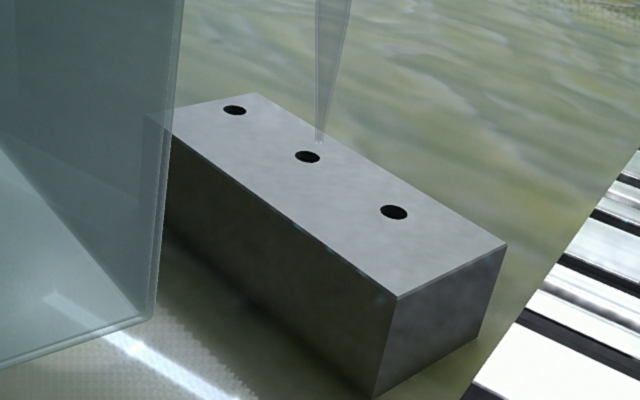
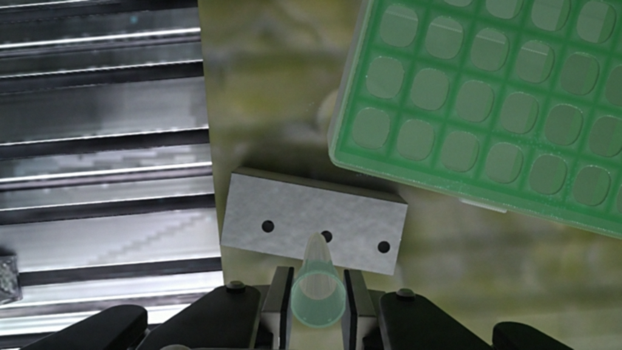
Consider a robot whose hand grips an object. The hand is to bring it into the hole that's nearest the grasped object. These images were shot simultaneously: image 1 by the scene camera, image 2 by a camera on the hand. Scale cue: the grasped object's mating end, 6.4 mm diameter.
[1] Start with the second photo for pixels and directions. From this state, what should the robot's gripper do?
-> Tilt the object's rear end 7° down in the image, pivoting on its leading end. Move the object 5.3 mm right and 3.9 mm down in the image. Then slide it straight in.
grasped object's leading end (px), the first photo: [318, 142]
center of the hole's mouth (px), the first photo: [307, 156]
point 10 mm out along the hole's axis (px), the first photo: [312, 124]
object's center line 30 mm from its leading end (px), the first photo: [329, 38]
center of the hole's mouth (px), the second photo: [326, 236]
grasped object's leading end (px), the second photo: [316, 233]
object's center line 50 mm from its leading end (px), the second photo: [317, 246]
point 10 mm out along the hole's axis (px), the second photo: [326, 241]
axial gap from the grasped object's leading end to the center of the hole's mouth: 7.9 mm
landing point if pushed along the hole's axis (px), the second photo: [316, 229]
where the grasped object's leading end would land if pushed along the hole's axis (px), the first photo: [314, 168]
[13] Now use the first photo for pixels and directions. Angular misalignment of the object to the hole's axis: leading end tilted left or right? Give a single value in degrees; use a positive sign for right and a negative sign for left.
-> 3
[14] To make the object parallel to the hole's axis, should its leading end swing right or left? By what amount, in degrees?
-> left, 3°
